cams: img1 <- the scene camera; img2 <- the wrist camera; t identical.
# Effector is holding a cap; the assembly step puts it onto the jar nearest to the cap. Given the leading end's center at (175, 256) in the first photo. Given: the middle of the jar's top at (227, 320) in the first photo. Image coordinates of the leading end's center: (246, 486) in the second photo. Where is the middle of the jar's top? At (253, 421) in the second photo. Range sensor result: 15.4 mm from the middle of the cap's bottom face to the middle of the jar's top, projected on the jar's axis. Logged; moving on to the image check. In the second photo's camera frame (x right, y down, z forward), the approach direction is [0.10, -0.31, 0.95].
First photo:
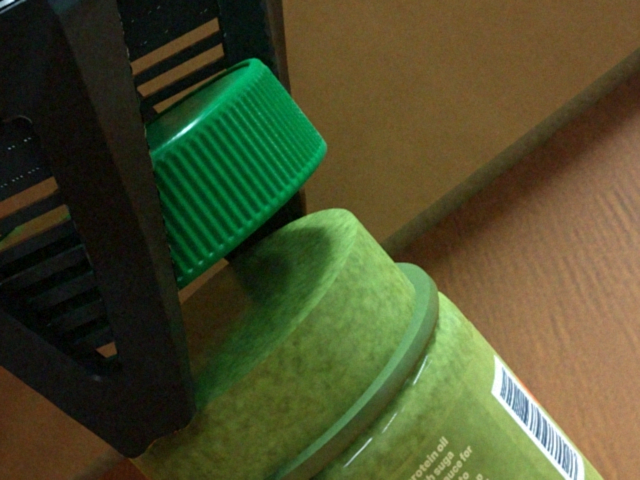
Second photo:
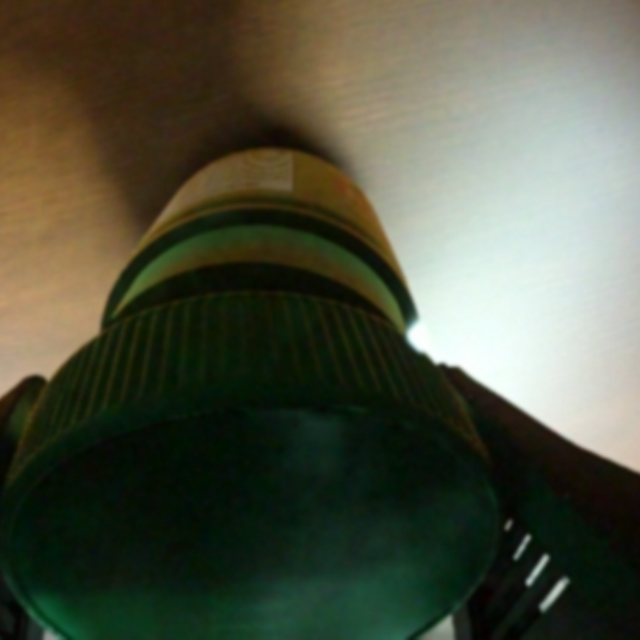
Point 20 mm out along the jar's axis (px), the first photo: (155, 240)
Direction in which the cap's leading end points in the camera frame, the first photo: [0.59, 0.79, 0.19]
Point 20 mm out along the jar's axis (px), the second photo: (242, 504)
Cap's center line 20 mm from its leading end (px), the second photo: (254, 593)
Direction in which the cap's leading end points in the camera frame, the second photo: [-0.03, -0.32, 0.95]
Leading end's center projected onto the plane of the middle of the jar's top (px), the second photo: (254, 424)
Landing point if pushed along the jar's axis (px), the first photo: (230, 317)
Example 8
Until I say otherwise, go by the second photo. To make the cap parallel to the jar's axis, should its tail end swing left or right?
Left
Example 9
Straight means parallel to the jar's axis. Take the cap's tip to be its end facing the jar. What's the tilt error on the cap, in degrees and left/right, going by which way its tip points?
8° left
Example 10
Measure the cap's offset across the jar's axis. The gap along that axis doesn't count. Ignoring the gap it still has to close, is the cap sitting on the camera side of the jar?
No
